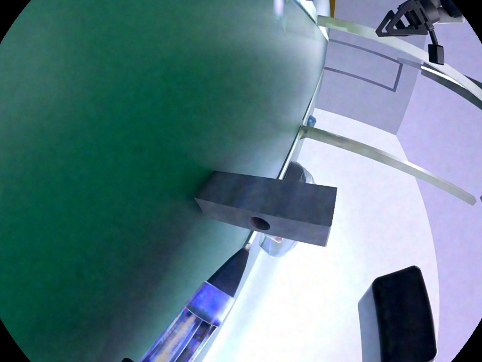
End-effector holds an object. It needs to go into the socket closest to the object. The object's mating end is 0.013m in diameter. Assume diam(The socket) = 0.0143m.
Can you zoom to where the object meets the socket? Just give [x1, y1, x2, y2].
[180, 190, 320, 330]
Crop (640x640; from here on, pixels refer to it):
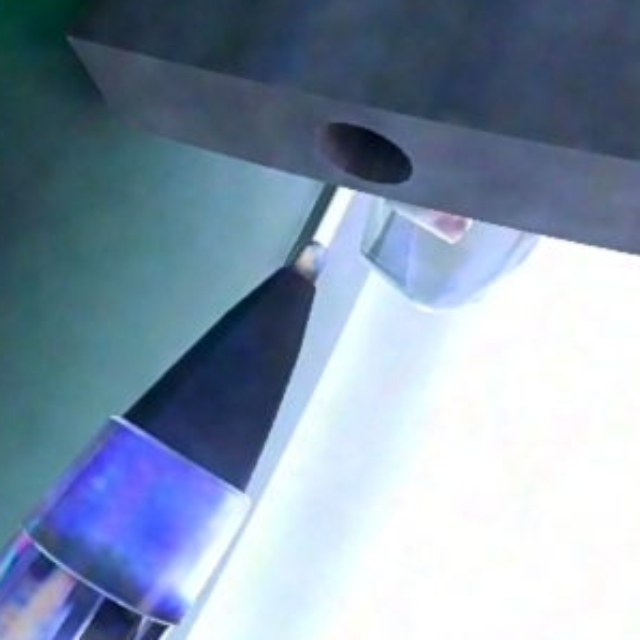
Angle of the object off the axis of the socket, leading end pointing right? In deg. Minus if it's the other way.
6
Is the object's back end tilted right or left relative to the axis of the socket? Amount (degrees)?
left, 6°
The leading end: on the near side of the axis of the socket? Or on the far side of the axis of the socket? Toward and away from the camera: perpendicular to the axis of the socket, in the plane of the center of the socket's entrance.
far side
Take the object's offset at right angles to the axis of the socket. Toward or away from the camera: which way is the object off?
Away from the camera
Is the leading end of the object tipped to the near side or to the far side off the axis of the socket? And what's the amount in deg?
near side, 3°
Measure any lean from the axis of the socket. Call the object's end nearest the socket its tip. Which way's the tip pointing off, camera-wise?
Toward the camera.
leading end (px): (318, 245)
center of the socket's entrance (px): (363, 154)
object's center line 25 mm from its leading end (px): (216, 405)
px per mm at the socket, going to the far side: 3.4
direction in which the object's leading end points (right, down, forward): [0.51, -0.68, 0.52]
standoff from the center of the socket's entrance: 13.6 mm
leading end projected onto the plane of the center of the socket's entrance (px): (358, 162)
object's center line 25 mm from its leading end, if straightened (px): (235, 414)
